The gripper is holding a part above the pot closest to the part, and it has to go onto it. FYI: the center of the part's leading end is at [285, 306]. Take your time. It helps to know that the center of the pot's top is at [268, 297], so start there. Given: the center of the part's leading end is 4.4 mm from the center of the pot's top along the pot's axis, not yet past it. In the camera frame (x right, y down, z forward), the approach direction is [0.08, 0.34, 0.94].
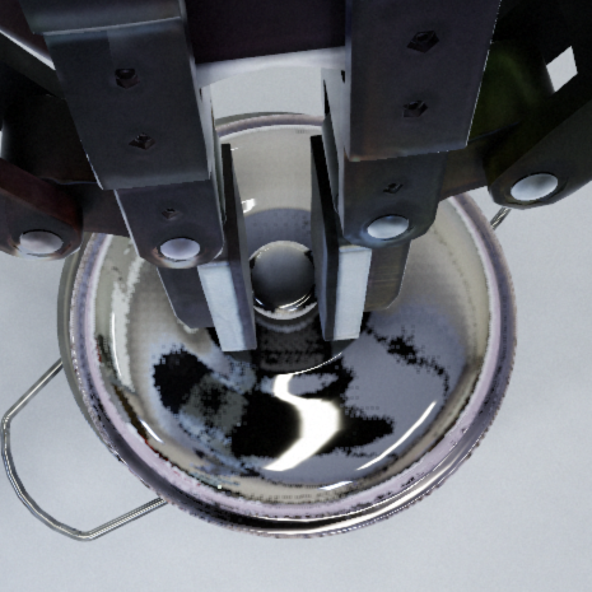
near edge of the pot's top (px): [264, 524]
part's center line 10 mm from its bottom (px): [284, 291]
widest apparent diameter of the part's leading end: 447 px
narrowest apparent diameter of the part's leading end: 421 px
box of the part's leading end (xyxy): [71, 115, 517, 538]
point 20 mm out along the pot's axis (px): [267, 265]
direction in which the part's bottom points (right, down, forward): [0.12, 0.34, 0.93]
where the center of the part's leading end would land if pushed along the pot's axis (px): [285, 312]
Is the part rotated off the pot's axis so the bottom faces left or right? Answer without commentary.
right
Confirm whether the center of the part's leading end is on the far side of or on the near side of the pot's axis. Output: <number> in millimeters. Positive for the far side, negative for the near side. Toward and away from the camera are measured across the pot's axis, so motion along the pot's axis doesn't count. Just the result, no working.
-3.4
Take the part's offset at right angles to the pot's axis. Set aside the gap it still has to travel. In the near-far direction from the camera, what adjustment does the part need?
Move it farther from the camera.
